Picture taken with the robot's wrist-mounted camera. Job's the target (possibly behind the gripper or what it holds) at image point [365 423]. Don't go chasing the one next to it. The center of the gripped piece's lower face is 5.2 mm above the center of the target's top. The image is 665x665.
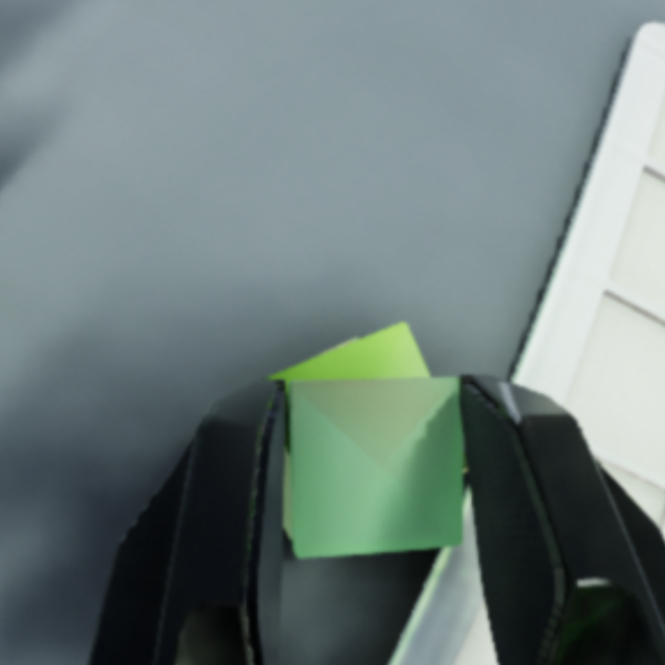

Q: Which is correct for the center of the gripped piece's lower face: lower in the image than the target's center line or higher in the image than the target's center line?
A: Lower
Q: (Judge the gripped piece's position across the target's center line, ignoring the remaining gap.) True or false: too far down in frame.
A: True
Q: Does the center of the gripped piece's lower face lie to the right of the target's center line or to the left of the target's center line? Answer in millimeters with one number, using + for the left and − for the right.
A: -1
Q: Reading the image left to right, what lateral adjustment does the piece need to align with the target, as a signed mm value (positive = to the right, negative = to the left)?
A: -1 mm
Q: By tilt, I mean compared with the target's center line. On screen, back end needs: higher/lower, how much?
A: Higher, 8.9°
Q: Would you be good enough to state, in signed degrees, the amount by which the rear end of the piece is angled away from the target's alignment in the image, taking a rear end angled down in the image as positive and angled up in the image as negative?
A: +8.9°
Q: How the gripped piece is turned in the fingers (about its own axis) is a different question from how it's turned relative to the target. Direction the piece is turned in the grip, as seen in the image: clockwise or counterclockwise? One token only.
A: counterclockwise
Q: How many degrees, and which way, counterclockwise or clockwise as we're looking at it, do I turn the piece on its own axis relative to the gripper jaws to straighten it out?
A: 2.1 degrees clockwise
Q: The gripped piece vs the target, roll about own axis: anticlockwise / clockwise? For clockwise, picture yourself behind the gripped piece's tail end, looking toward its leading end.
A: Clockwise
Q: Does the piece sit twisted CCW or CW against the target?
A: It sits twisted 20.8° CW.
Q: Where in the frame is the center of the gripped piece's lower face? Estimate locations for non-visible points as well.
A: (375, 464)
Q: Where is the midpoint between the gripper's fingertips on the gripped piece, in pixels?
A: (376, 396)
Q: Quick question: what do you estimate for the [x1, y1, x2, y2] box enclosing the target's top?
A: [257, 318, 471, 533]
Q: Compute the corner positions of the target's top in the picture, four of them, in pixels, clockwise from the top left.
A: (257, 379), (406, 318), (471, 466), (321, 533)
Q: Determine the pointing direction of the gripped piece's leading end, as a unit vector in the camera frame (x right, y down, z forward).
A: [-0.20, 0.00, 0.98]
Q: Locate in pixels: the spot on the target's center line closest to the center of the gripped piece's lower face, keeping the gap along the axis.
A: (368, 420)
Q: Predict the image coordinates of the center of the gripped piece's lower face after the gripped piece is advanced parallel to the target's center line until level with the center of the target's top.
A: (371, 465)
